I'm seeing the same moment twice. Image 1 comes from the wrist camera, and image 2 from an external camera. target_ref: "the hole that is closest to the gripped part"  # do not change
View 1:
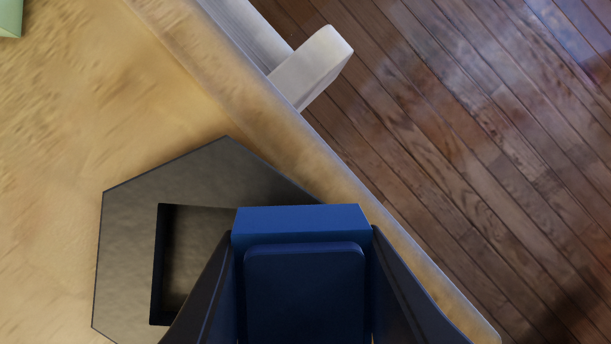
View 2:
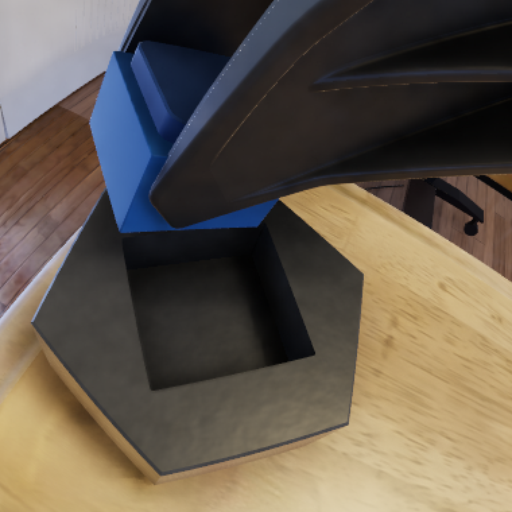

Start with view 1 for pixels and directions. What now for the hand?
Tilt the gripped part's tail end 14° up in the image, pivoting on its leading end. Twist it 7° clockwise, as seen from its tail end. Shift the gripped part 25 mm left and 4 mm down in the image. Then guide it straight in.
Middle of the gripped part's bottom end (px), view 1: [300, 260]
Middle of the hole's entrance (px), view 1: [215, 268]
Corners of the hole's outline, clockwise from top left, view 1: [158, 202], [281, 212], [271, 332], [147, 325]
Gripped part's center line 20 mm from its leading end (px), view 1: [304, 298]
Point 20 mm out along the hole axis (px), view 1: [205, 284]
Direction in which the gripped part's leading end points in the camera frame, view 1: [-0.06, -0.24, 0.97]
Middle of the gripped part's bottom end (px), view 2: [171, 172]
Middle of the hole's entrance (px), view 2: [215, 295]
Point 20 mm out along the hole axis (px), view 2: [236, 242]
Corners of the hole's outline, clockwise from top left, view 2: [120, 237], [265, 222], [316, 356], [150, 390]
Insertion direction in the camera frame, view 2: [-0.24, 0.53, 0.82]
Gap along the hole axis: 14 mm
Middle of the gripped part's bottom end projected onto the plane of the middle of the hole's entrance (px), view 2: [165, 212]
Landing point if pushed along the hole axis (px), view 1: [297, 252]
